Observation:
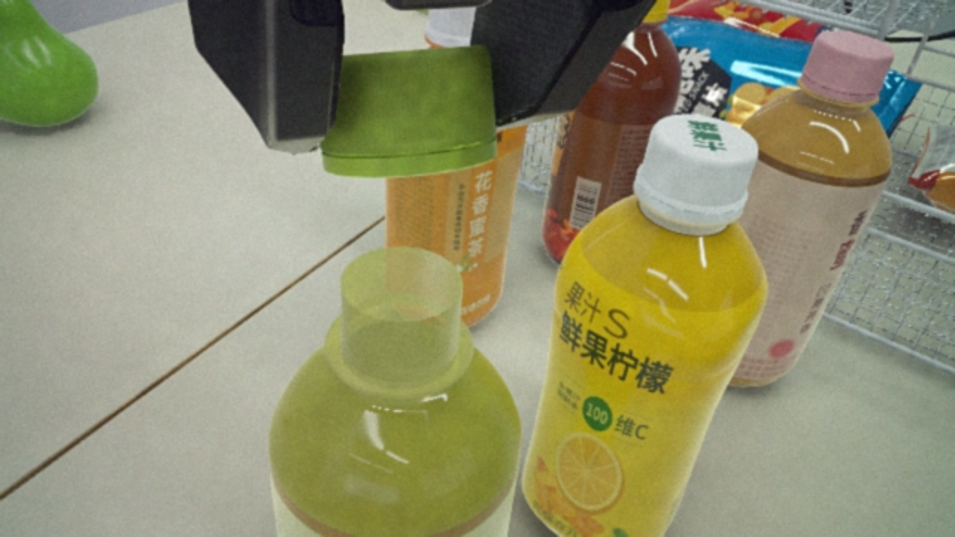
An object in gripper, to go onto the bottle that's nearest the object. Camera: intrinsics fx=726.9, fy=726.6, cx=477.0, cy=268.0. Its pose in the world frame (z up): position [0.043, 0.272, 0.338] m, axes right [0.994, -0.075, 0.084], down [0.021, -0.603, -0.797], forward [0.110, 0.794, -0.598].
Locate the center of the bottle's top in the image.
[402, 281]

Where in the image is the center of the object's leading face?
[411, 162]

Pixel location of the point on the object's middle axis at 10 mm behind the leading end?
[405, 102]

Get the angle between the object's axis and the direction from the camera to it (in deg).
81.7

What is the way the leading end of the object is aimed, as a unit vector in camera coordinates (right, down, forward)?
[0.07, 0.95, 0.29]

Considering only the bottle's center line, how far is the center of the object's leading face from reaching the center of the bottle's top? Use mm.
29.1 mm

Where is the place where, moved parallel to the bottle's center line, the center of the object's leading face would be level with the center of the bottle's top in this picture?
[406, 295]

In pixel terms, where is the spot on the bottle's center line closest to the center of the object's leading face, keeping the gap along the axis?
[405, 149]

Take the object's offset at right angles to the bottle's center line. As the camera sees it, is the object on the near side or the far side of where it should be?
the near side

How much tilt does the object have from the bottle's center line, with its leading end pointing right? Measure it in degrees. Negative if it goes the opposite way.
7.3

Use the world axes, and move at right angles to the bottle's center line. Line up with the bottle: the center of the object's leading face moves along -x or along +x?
-x

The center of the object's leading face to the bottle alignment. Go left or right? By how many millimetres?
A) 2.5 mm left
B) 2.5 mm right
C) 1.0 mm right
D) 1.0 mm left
D

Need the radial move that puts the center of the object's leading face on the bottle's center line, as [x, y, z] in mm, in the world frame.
[-0.9, 4.5, 0.0]

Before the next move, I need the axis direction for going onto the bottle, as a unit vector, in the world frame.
[0.00, 0.00, -1.00]

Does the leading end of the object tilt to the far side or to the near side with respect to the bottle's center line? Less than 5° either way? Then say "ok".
near side

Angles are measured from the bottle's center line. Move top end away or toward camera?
toward

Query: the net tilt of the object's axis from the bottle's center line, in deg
21.7
